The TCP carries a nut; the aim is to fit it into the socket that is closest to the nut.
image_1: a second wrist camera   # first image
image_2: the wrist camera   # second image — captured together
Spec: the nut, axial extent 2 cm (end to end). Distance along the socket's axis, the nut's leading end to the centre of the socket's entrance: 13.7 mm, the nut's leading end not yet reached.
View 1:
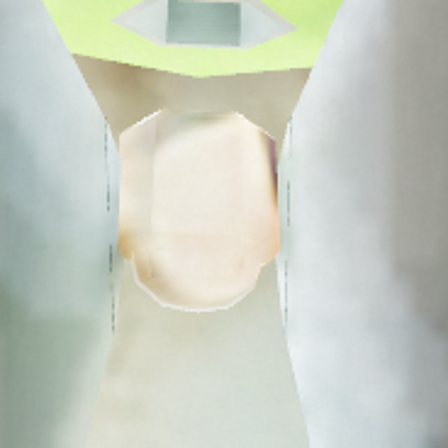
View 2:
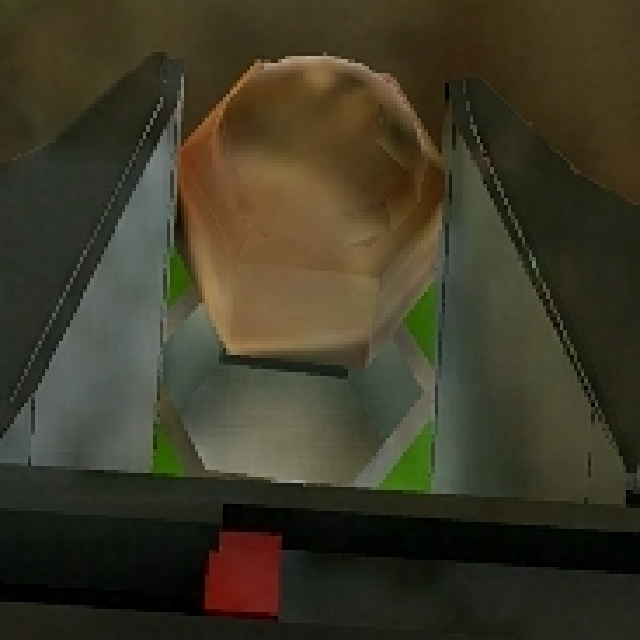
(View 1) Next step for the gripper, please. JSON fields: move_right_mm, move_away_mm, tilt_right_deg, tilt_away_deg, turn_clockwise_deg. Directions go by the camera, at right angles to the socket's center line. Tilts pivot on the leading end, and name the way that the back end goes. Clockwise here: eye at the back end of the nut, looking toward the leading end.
{"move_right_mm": 0.3, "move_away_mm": 0.2, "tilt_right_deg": -1, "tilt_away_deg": 8, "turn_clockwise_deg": 0}
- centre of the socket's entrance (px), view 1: (203, 24)
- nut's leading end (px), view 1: (198, 129)
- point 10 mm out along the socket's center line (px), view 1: (201, 100)
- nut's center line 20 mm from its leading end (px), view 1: (194, 306)
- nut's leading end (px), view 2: (304, 268)
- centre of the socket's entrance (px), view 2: (286, 375)
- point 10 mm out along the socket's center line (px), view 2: (297, 296)
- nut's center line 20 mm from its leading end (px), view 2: (322, 116)
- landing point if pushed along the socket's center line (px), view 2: (290, 378)
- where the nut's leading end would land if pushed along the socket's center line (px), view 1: (201, 24)
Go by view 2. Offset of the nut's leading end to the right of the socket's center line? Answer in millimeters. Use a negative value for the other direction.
0
